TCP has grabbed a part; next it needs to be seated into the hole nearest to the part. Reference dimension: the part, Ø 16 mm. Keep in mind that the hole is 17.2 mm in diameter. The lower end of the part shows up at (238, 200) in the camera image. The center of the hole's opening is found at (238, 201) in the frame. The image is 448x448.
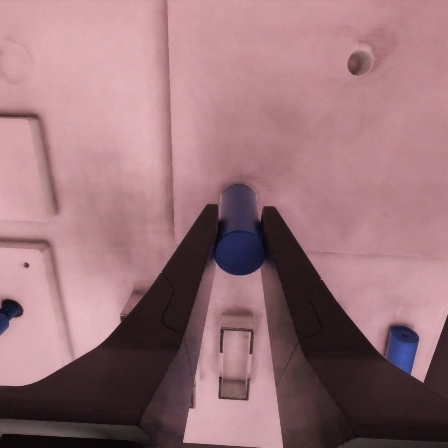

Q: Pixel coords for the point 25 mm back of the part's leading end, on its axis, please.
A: (239, 222)
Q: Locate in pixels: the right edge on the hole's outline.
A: (257, 202)
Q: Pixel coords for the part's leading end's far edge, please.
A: (238, 216)
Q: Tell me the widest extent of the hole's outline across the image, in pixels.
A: 37
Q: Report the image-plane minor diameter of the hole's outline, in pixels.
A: 35
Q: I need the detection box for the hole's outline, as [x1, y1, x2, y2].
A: [220, 183, 257, 219]
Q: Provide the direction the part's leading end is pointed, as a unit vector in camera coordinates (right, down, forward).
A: [0.04, -0.40, 0.92]
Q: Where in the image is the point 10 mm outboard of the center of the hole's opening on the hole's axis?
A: (238, 209)
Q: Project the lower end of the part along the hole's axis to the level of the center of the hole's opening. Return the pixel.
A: (238, 198)
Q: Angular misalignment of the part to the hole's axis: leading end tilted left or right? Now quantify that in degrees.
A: 0.6° left
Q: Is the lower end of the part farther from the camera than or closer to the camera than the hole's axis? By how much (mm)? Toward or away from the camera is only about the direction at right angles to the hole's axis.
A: 2 mm closer
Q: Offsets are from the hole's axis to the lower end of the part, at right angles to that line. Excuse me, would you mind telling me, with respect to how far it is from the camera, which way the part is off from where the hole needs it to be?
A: Too near the camera
